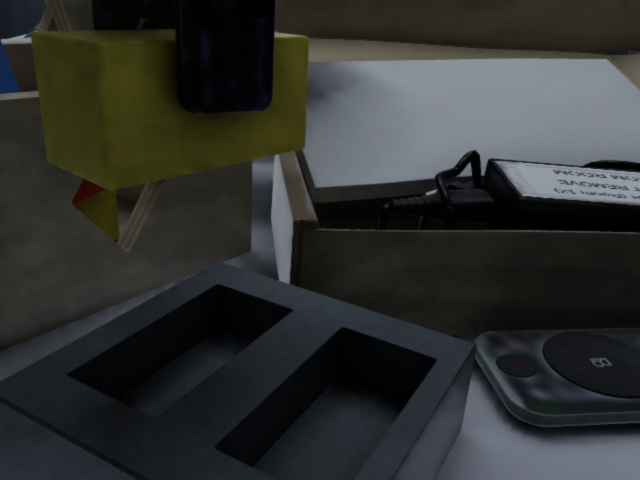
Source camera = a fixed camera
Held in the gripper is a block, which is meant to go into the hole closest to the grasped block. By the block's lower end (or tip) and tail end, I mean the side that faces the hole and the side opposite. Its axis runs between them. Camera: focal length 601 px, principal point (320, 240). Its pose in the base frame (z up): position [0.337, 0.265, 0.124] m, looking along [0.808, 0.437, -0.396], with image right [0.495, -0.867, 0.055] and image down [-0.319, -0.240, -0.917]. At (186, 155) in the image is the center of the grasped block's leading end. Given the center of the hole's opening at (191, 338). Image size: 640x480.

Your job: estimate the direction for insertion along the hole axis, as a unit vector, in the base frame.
[0.00, 0.00, -1.00]
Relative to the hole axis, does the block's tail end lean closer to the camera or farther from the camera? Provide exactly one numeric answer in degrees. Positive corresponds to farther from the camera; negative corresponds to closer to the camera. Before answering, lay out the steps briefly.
If it were straight, the block would be seen about 74° from end-on
It's seen about 75° from end-on
Its tail end leans 75 - 74 = 1° farther from the camera, so its lower end points closer to the camera
Answer: 1
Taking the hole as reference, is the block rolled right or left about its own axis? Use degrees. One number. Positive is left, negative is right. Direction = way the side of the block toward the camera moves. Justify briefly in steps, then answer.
Across its lower end, its midline runs from (75, 176) to (271, 139)
Matched to the hole, that would run from (93, 182) to (253, 135)
So it's rolled about 13° left
Answer: 13
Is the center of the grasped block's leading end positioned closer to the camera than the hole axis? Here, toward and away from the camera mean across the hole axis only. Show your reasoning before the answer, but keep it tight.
Lower end at (186, 155), hole at (191, 338)
Gap along the axis ≈ 50.4 mm
Pushed straight in, it lands at (192, 328)
Its miss has a component of 10.8 px farther from the camera
Scale that way ≈ 1.92 px/mm
Offset = 10.8 / 1.92 = 5.6 mm
Answer: No
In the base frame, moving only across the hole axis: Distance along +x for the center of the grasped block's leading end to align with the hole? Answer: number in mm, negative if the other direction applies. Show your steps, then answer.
Move right ≈ -0.2 mm, along [0.67, -0.75, 0.00]
Move farther from the camera ≈ -5.6 mm, along [0.75, 0.67, 0.00]
x: -0.2 × 0.67 + -5.6 × 0.75 = -4.3 mm
Answer: -4.3
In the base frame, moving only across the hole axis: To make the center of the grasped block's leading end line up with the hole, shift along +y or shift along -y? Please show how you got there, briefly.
Move right ≈ -0.2 mm, along [0.67, -0.75, 0.00]
Move farther from the camera ≈ -5.6 mm, along [0.75, 0.67, 0.00]
y: -0.2 × -0.75 + -5.6 × 0.67 = -3.6 mm
Answer: -y
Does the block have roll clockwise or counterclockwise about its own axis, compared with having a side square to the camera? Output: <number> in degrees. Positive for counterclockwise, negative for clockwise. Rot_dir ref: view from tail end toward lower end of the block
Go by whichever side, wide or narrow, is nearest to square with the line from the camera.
35
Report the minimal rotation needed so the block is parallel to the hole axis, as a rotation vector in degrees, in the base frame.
[1, 0, 0]
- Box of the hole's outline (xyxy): [65, 283, 294, 418]
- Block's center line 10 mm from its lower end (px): (184, 115)
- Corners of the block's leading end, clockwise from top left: (46, 163), (238, 130), (306, 149), (109, 192)
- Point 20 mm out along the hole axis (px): (189, 274)
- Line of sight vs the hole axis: 57 degrees
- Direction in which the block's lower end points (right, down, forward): [-0.04, 0.92, 0.38]
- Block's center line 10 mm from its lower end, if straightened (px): (184, 115)
